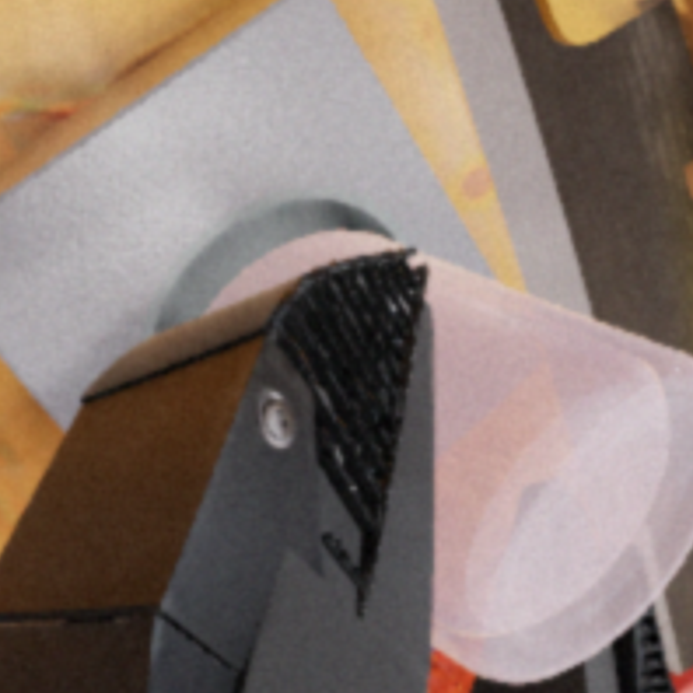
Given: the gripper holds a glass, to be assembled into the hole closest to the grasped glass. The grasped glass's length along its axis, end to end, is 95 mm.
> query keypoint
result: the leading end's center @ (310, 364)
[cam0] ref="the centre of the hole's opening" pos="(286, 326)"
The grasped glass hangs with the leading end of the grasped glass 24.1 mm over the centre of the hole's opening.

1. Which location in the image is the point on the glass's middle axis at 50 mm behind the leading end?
(444, 441)
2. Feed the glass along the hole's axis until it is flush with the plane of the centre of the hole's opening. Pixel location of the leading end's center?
(270, 330)
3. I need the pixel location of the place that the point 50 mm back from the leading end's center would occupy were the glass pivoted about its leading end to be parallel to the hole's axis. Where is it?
(428, 457)
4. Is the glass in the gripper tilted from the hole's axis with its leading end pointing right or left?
left
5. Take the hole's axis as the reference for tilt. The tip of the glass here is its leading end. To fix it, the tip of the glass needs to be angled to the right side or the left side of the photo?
It needs to be angled to the right side.
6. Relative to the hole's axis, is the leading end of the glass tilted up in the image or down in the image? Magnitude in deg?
down, 3°
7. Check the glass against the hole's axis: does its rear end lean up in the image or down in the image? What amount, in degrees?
up, 3°
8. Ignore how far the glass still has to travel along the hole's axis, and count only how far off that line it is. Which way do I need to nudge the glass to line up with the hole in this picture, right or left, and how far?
Right, 4 mm
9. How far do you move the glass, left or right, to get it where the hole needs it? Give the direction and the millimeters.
4 mm right
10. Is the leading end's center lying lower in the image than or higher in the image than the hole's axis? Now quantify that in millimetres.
0 mm
